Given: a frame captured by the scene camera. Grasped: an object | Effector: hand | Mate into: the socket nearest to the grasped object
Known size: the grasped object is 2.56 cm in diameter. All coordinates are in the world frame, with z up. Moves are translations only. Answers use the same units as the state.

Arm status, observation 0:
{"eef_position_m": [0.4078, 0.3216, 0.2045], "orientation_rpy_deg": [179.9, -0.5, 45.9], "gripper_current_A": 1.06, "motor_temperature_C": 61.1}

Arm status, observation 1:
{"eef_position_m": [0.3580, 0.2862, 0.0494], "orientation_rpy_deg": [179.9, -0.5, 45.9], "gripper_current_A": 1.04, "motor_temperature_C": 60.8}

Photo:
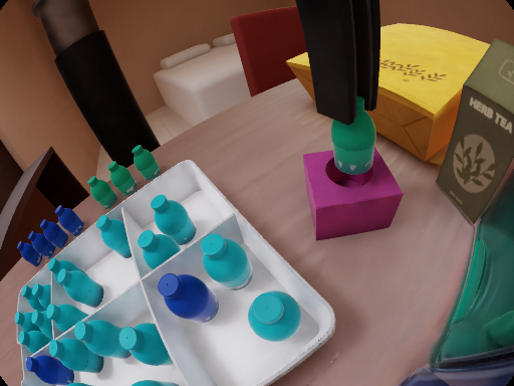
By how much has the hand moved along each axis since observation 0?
[-0.0498, -0.0354, -0.1551]

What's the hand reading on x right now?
0.3580

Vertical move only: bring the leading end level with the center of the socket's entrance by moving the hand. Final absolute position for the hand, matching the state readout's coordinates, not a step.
[0.3580, 0.2862, 0.0416]
